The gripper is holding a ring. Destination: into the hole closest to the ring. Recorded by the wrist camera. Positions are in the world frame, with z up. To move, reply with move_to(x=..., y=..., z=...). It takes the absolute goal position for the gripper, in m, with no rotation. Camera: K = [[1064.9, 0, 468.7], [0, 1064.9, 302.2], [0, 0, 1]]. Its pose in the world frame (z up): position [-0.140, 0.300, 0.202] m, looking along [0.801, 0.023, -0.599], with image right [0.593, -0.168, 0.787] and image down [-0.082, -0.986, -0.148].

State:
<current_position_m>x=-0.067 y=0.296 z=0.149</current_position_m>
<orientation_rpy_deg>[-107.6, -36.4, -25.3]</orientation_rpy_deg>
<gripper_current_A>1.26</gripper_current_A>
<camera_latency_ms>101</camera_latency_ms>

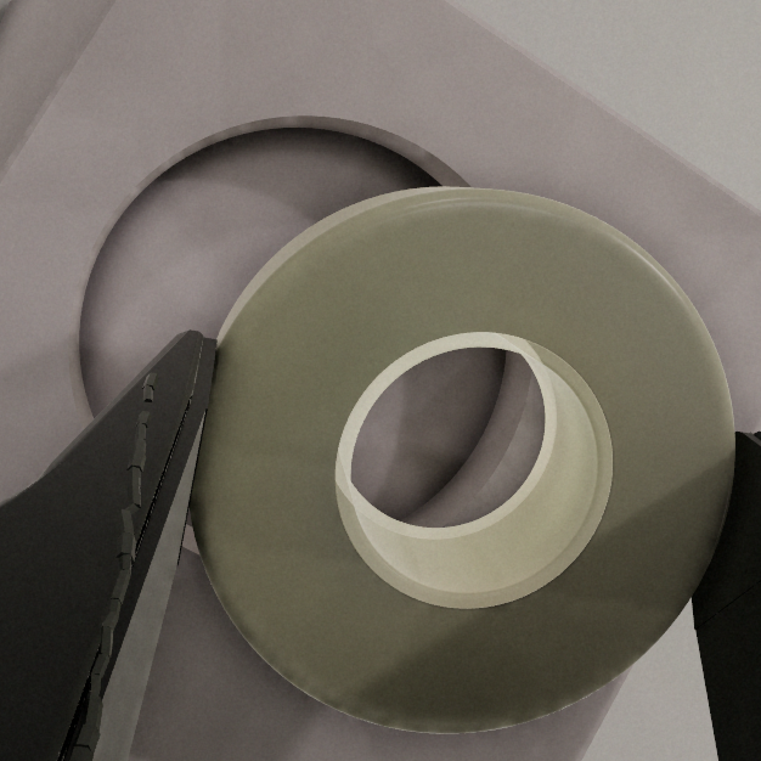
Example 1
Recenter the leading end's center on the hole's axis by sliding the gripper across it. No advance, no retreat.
move_to(x=-0.075, y=0.304, z=0.143)
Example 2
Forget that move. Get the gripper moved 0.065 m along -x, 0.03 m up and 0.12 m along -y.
move_to(x=-0.132, y=0.176, z=0.179)
